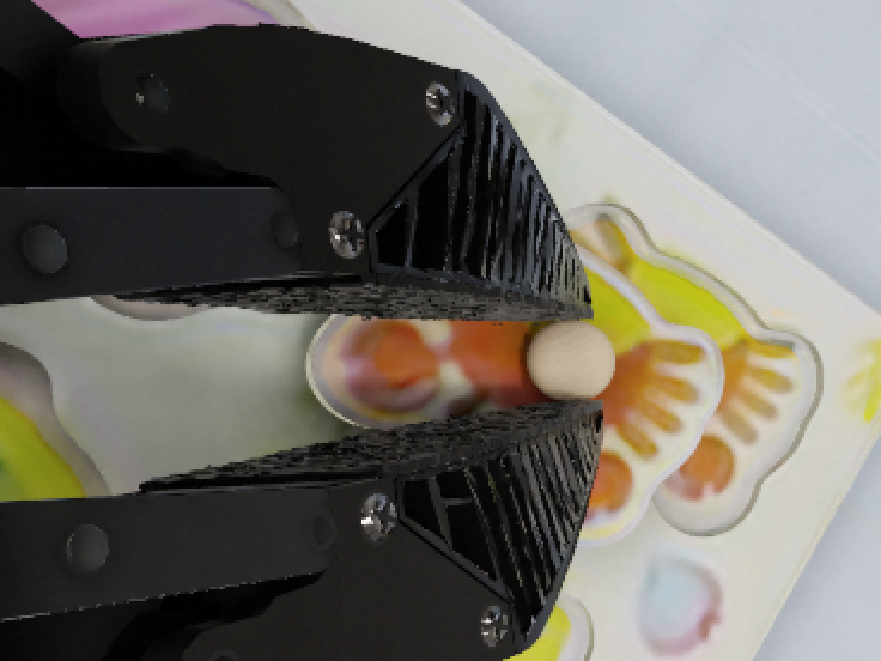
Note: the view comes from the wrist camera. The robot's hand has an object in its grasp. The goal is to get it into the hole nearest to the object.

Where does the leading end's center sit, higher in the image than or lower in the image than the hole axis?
higher

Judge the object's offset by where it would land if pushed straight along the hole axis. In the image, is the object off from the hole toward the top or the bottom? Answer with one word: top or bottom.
top

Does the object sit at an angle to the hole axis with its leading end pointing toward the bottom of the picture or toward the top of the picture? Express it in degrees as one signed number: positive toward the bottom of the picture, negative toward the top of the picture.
-0.2
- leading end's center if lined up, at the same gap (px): [679, 376]
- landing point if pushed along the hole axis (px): [516, 370]
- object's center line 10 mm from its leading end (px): [554, 369]
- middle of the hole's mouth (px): [658, 376]

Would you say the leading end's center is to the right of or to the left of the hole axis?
left

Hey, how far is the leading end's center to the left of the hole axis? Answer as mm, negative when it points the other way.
24.1
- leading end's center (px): [532, 369]
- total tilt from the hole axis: 6.8°
